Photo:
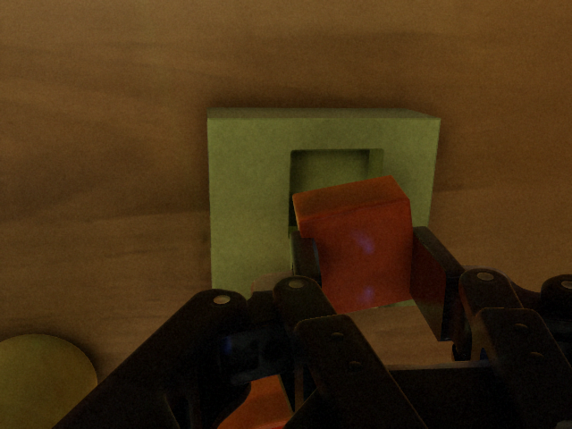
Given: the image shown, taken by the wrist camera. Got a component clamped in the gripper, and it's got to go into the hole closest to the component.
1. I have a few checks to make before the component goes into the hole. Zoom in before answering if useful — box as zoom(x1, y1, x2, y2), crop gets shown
zoom(200, 90, 430, 320)
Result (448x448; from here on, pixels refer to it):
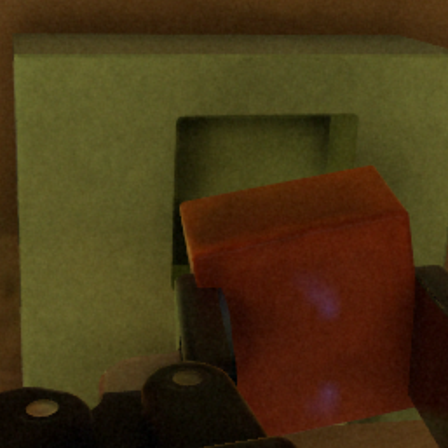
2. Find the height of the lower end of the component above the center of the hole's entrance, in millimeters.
16.7 mm
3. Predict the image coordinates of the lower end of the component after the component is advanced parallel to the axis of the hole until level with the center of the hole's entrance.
(266, 243)
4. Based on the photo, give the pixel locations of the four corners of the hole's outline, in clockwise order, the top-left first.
(175, 115), (359, 113), (344, 286), (171, 292)
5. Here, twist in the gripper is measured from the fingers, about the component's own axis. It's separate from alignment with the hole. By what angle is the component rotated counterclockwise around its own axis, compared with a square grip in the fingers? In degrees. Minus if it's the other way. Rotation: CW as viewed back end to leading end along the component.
9
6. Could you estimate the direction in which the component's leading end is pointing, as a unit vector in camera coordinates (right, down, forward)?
[-0.04, -0.35, 0.94]
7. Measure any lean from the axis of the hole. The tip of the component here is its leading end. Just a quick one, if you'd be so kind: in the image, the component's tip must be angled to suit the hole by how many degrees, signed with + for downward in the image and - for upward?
+2°
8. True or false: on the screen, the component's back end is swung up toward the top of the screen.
False
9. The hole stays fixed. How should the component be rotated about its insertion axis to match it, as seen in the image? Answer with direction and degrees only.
clockwise 12 degrees
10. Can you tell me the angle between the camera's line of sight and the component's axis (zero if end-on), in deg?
24 degrees
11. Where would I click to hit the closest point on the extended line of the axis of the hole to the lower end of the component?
(286, 228)
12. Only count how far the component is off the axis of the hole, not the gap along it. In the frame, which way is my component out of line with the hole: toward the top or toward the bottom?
bottom
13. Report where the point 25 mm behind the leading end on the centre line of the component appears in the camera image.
(312, 325)
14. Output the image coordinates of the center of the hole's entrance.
(263, 204)
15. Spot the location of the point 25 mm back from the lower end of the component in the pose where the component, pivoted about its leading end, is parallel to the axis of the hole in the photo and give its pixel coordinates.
(330, 320)
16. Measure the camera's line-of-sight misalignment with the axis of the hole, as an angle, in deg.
22 degrees
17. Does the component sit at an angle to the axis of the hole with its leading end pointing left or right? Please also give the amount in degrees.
right, 7 degrees
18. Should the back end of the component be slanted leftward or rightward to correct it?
It should be slanted rightward.
